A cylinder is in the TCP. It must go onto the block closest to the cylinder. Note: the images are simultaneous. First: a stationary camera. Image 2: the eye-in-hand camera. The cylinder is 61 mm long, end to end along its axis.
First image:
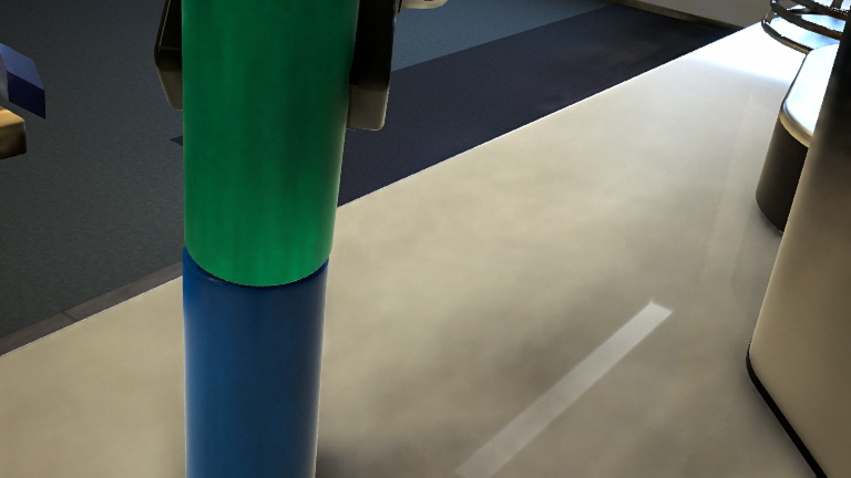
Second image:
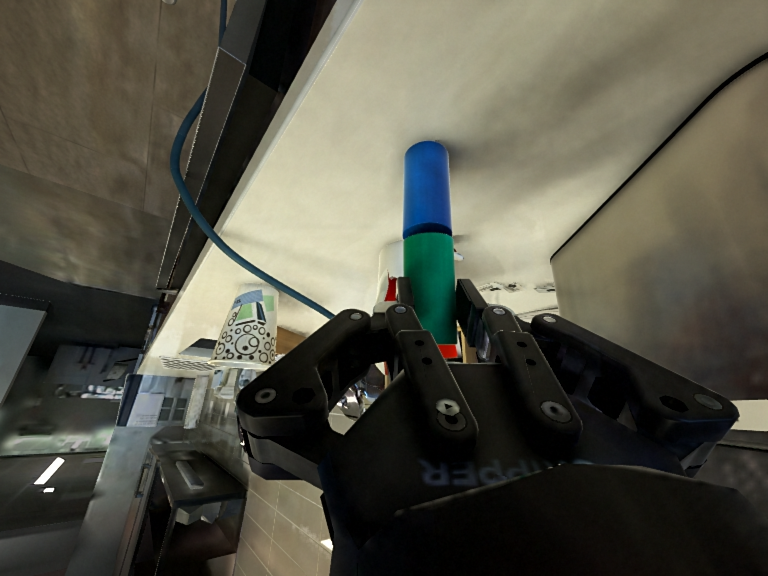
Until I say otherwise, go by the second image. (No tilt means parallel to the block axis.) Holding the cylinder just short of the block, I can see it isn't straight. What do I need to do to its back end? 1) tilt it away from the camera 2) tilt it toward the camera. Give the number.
2
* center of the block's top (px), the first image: [256, 250]
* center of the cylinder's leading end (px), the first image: [259, 239]
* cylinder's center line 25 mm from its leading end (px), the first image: [264, 135]
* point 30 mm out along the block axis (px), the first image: [260, 112]
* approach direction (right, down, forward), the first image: [-0.10, 0.88, 0.46]
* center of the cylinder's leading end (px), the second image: [427, 241]
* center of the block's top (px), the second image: [427, 236]
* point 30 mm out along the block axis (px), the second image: [427, 282]
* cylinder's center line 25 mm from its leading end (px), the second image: [428, 282]
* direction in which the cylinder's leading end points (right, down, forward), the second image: [0.00, -0.98, 0.18]
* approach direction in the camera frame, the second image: [0.04, -0.93, 0.36]
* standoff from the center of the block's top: 3 mm
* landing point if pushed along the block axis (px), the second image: [427, 236]
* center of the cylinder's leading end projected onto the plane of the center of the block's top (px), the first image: [259, 251]
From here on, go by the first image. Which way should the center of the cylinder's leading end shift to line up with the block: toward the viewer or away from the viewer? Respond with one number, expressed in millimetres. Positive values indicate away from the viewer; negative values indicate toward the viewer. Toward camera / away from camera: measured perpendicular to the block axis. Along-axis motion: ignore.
0
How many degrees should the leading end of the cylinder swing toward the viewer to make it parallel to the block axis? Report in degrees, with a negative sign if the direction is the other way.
11
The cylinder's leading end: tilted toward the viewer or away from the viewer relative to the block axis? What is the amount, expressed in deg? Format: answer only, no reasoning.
11 degrees away
